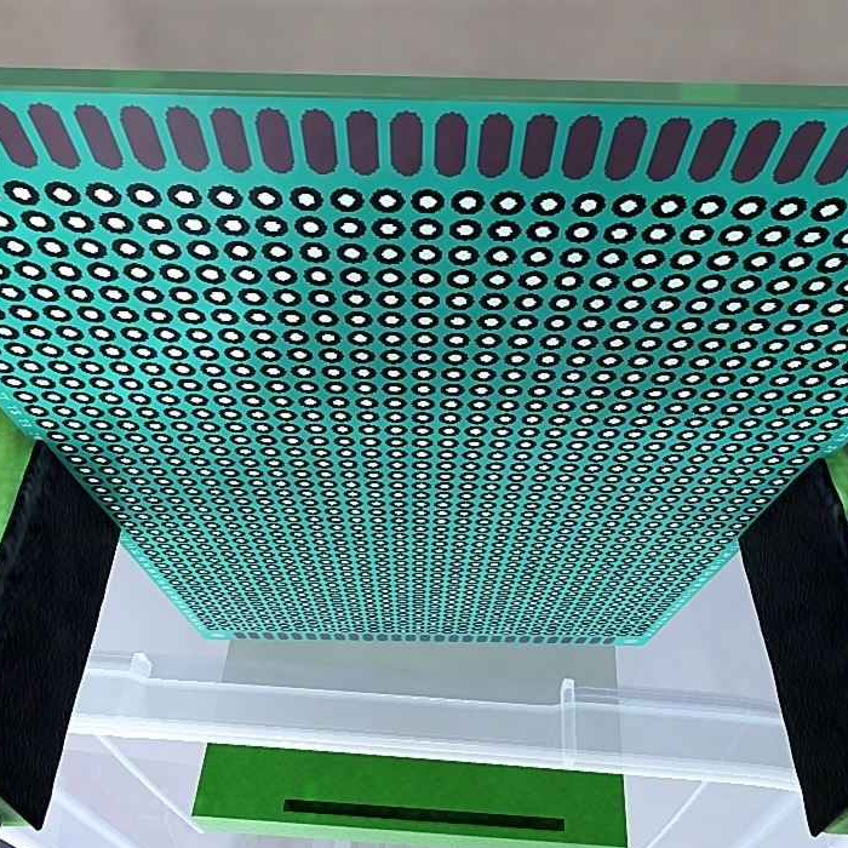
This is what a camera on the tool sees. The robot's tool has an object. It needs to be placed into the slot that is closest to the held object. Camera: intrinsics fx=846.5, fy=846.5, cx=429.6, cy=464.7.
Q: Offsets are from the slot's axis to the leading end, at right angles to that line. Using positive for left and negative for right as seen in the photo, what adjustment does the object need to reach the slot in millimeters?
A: +1 mm
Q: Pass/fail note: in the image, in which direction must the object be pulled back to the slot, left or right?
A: Left
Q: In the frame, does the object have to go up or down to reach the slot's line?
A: It has to go down in the frame.
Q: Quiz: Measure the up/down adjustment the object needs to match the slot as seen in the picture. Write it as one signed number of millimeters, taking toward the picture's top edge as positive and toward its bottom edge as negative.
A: -3 mm
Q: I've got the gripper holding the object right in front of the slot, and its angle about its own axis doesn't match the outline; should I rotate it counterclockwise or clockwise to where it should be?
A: Rotate it 3° clockwise.
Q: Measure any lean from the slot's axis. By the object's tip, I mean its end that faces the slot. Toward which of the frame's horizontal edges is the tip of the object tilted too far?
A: Toward the top edge
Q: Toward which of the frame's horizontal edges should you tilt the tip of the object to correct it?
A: Toward the bottom edge
